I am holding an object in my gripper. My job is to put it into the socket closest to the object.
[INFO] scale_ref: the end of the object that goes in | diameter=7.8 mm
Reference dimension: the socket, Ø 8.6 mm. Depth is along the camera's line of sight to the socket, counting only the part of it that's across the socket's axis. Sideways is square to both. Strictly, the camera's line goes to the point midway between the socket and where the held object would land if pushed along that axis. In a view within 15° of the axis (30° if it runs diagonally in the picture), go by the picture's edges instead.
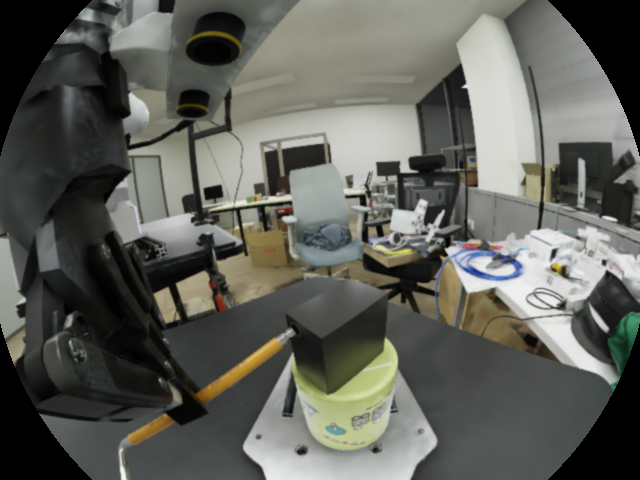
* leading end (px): (293, 330)
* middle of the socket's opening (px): (295, 329)
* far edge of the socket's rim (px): (293, 330)
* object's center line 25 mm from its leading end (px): (261, 355)
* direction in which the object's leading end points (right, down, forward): [0.73, -0.52, 0.44]
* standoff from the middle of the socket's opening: 2.0 mm
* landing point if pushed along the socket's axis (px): (296, 329)
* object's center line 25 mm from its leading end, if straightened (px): (258, 349)
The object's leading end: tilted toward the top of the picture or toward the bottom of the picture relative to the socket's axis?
up
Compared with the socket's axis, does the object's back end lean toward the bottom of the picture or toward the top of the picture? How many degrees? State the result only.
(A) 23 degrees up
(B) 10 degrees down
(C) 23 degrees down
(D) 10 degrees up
B
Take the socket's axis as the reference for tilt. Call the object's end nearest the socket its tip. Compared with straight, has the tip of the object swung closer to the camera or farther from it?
closer
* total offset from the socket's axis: 1.6 mm
